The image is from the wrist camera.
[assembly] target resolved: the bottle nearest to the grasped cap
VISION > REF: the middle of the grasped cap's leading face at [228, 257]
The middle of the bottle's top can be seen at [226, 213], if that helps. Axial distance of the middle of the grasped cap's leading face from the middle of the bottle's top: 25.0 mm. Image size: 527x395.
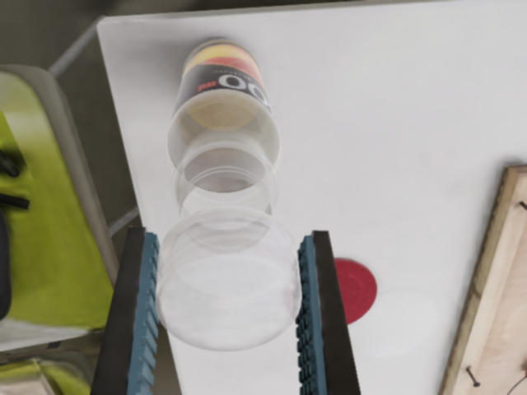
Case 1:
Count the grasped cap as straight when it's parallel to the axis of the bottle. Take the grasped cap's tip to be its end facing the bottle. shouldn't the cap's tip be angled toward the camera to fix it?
no

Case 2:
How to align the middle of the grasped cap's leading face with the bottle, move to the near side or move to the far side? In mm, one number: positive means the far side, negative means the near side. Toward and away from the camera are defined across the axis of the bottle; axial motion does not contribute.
-0.6
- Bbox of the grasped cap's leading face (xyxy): [158, 202, 296, 304]
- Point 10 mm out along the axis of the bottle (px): [226, 228]
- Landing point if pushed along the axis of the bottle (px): [227, 214]
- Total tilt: 5 degrees
